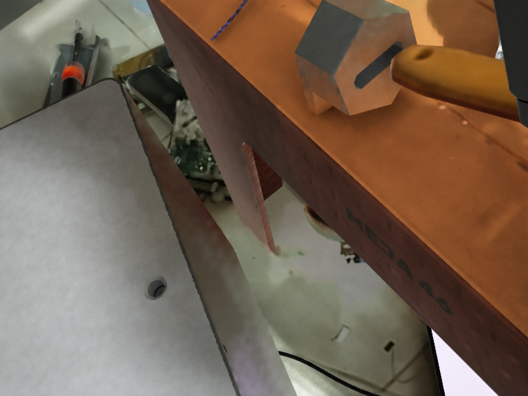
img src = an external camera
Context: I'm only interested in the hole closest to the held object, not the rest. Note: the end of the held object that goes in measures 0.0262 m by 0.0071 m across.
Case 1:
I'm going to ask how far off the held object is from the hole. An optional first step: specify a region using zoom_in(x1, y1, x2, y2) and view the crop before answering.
zoom_in(298, 0, 528, 230)
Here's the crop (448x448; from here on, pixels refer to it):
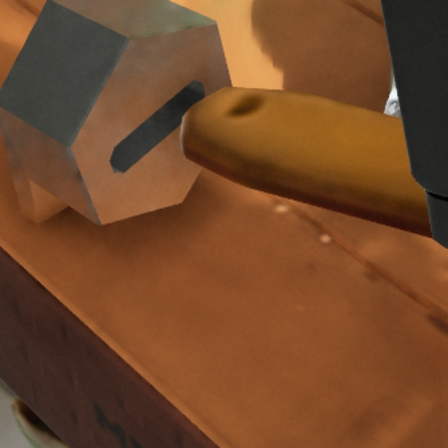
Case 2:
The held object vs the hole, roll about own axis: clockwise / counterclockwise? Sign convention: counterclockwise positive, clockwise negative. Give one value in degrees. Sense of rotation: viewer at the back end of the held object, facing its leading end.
-10
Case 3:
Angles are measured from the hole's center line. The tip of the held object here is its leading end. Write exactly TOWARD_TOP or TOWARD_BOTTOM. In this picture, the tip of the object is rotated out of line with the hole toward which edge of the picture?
TOWARD_BOTTOM
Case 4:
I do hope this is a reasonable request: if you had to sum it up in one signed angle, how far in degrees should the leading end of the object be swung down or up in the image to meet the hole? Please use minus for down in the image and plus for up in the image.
+8°
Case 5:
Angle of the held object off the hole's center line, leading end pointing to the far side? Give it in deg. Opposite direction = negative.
-4
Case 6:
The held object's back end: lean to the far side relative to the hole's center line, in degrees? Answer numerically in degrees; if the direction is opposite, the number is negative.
4
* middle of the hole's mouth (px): (157, 127)
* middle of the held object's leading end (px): (193, 111)
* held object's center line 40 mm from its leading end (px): (362, 165)
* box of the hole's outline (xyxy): [110, 80, 204, 173]
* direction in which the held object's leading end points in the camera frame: [-0.64, -0.41, 0.65]
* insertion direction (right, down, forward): [-0.54, -0.52, 0.67]
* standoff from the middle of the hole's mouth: 6.6 mm
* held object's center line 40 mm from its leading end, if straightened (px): (341, 187)
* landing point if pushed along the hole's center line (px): (172, 100)
